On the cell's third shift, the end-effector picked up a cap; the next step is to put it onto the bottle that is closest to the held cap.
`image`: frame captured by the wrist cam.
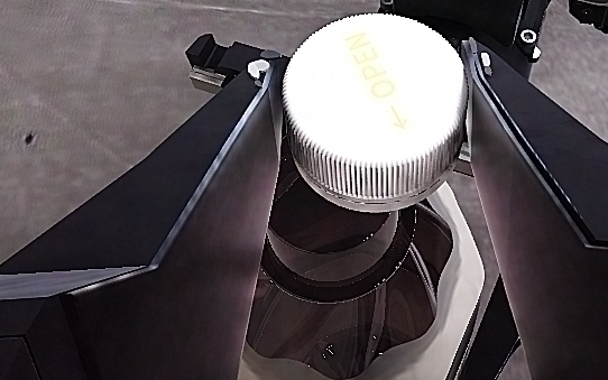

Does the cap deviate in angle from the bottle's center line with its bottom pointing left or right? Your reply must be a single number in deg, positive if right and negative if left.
-1
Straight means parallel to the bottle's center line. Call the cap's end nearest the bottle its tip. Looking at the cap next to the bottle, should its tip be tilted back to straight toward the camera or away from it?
Its tip should be tilted back away from the camera.
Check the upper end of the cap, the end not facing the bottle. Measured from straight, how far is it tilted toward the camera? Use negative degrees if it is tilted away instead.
-3°
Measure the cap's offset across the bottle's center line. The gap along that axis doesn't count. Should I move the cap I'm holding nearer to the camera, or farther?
I should move it nearer.
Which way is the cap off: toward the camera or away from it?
Away from the camera, 5.7 mm.
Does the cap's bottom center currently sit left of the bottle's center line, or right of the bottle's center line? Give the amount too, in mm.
Right, 9.2 mm
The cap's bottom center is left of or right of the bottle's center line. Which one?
Right
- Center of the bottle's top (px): (327, 181)
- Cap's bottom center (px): (376, 131)
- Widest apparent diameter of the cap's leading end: 172 px
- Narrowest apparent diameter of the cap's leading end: 149 px
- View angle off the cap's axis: 32 deg
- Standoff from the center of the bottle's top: 5.2 mm
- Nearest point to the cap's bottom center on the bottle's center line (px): (325, 168)
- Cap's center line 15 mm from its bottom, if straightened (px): (375, 84)
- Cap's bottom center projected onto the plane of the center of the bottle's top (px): (377, 146)
